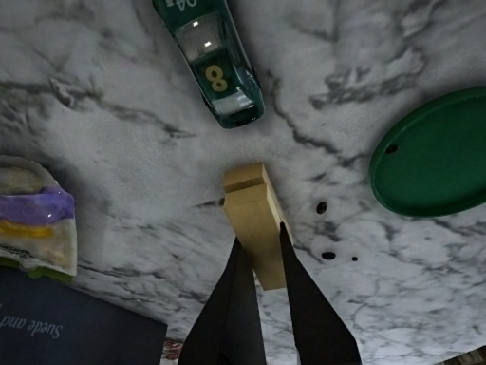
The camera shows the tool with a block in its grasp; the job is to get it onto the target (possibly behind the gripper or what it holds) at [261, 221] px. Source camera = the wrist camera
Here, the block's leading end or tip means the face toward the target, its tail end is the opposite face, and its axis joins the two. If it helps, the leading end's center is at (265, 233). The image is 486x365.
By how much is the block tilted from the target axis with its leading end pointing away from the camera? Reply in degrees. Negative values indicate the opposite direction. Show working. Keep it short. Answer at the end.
If it were straight, the block would be seen about 52° from end-on
It's seen about 44° from end-on
Its tail end leans 52 - 44 = 8° closer to the camera, so its leading end points farther from the camera
So: +8

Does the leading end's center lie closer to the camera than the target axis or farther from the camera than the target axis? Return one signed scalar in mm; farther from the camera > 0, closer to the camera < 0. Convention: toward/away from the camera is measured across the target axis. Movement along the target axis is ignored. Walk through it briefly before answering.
Leading end at (265, 233), target at (261, 221)
Gap along the axis ≈ 8.2 mm
Pushed straight on, it lands at (264, 223)
Its miss has a component of 2.0 px farther from the camera
Scale that way ≈ 0.99 px/mm
Offset = 2.0 / 0.99 = 2.0 mm
So: +2.0

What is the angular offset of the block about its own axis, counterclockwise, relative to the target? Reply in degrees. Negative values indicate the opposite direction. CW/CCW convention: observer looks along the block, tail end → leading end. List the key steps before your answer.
Across its leading end, its midline runs from (246, 237) to (284, 229)
Matched to the target, that would run from (246, 237) to (284, 229)
So it's rolled about 0°
So: 0

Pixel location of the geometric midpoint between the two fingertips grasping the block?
(264, 232)

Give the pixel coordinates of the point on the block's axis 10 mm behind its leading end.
(265, 245)

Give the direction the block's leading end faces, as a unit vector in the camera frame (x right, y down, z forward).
[0.07, -0.54, 0.84]

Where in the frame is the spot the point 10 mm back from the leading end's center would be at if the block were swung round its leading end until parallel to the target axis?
(265, 246)
